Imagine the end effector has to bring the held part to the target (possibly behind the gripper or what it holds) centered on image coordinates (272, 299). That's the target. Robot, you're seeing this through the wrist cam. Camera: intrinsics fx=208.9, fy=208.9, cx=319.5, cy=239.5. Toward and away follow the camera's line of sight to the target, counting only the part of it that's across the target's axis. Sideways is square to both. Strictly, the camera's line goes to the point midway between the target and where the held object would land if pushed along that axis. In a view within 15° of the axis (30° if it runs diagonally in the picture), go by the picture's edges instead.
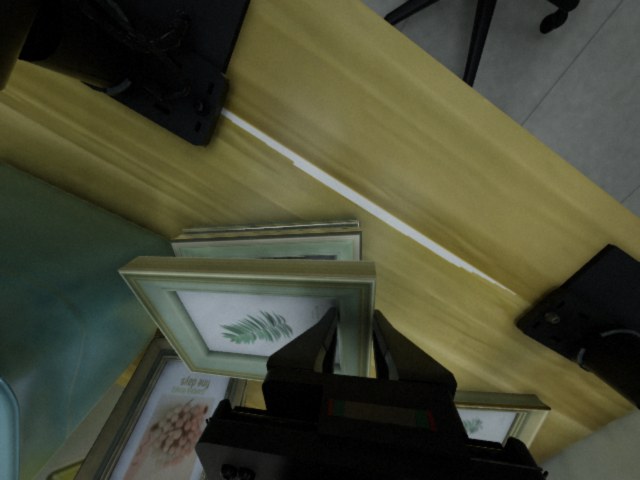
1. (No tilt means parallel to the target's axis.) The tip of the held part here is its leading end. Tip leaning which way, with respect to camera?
Toward the camera.
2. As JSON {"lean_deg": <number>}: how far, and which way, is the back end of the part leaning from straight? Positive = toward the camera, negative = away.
{"lean_deg": -13.1}
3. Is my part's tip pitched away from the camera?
No.
